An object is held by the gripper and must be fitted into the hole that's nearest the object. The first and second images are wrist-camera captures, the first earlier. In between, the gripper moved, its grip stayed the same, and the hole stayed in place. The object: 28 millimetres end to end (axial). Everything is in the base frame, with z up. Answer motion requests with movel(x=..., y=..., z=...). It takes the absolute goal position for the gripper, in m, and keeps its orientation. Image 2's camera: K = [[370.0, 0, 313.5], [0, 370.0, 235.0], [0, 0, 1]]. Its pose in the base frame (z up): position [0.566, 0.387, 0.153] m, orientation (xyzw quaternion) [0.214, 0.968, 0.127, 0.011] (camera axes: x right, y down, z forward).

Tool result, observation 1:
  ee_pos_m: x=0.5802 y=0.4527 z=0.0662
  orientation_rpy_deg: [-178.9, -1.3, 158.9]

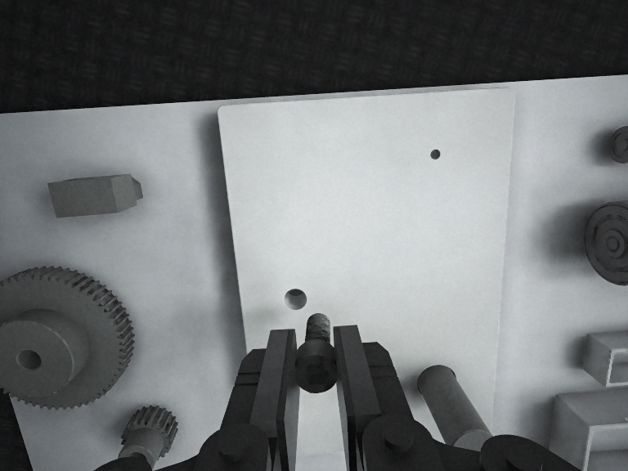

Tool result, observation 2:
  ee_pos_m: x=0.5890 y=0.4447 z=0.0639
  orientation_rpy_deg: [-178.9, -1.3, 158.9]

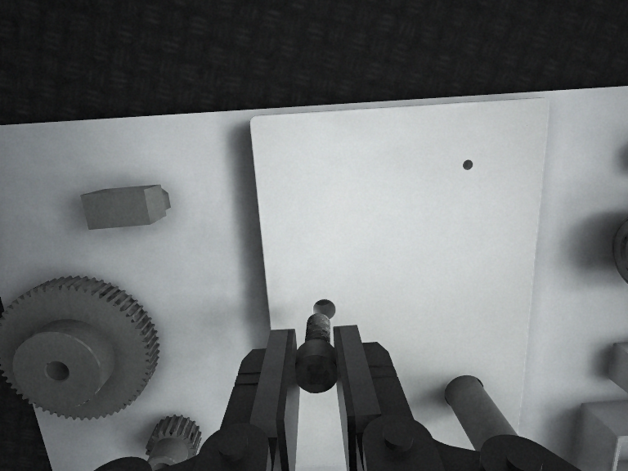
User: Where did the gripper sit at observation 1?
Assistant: x=0.5802 y=0.4527 z=0.0662
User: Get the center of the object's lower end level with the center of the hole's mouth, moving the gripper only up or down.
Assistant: movel(x=0.5890, y=0.4447, z=0.0454)
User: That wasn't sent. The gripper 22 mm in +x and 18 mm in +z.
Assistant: movel(x=0.6110, y=0.4447, z=0.0819)
